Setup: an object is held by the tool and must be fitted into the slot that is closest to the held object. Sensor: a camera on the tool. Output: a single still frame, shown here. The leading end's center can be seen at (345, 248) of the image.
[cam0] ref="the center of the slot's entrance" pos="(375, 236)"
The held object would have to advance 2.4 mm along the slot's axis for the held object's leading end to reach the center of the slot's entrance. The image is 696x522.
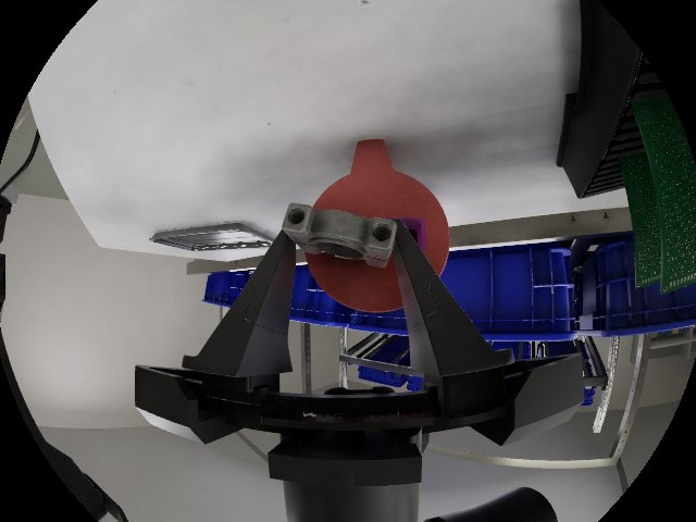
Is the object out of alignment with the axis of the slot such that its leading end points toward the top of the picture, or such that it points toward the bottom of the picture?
down
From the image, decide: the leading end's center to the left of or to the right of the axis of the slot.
left
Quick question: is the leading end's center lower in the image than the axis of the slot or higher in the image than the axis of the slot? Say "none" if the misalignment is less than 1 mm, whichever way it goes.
lower
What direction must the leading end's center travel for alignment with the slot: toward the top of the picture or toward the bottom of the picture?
up
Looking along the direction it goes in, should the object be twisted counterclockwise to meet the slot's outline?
Yes.
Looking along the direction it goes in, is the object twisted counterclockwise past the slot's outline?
No.
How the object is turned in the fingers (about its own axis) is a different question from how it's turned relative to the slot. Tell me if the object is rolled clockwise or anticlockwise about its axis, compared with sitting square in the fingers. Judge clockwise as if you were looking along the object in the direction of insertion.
clockwise
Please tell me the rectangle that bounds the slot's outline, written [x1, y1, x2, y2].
[330, 218, 422, 254]
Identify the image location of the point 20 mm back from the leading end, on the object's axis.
(341, 237)
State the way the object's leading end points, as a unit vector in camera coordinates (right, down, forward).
[0.08, 0.22, 0.97]
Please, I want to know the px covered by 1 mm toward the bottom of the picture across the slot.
1.7
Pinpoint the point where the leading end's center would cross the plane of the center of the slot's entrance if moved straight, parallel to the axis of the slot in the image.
(346, 249)
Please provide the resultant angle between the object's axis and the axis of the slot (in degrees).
8
